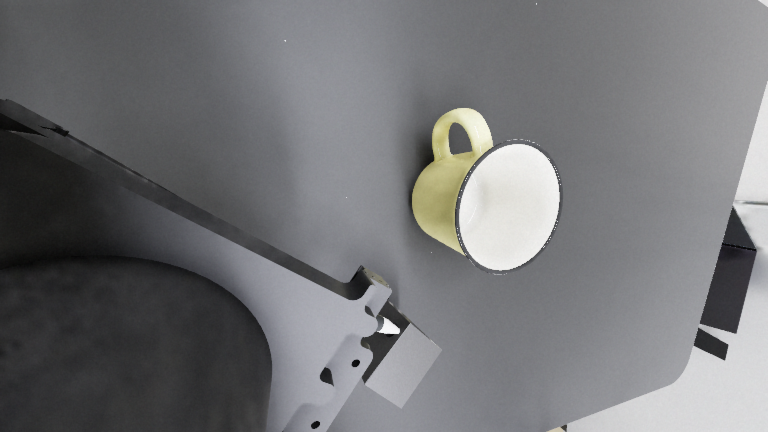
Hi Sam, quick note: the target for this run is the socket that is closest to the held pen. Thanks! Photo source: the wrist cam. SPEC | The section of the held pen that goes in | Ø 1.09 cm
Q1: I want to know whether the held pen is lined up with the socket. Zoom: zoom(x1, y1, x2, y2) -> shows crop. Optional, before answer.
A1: zoom(330, 260, 430, 360)
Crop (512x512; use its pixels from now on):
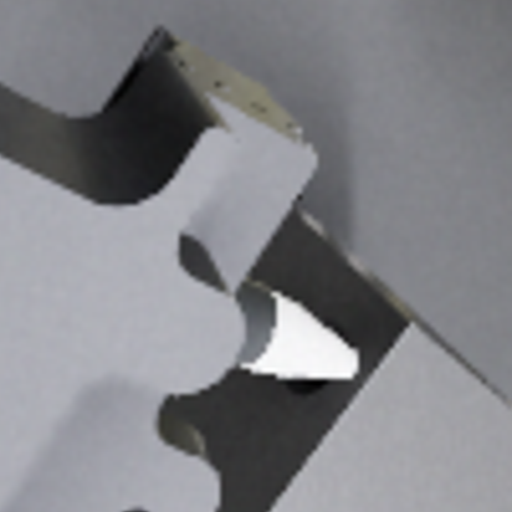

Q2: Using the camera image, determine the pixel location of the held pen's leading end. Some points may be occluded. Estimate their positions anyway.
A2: (349, 364)

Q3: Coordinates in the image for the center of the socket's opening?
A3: (314, 356)

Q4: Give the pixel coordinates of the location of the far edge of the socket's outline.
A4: (295, 340)

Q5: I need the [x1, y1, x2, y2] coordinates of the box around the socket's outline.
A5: [284, 317, 345, 395]

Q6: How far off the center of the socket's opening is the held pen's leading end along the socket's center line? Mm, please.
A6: 1.4 mm

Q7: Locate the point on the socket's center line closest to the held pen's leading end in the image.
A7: (308, 351)

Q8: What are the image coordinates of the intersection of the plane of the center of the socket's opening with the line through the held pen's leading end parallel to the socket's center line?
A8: (355, 369)

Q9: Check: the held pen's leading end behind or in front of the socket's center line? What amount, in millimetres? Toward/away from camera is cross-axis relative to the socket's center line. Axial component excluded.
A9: 9.3 mm in front

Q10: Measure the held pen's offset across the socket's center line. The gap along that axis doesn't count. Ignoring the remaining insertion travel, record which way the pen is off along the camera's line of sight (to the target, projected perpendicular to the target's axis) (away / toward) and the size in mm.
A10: Toward, 9.3 mm

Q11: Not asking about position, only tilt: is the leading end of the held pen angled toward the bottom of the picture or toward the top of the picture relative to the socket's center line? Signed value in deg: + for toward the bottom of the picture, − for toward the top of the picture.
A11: -12.7

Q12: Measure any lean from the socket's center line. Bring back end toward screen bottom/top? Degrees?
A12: Toward screen top, 12.7°
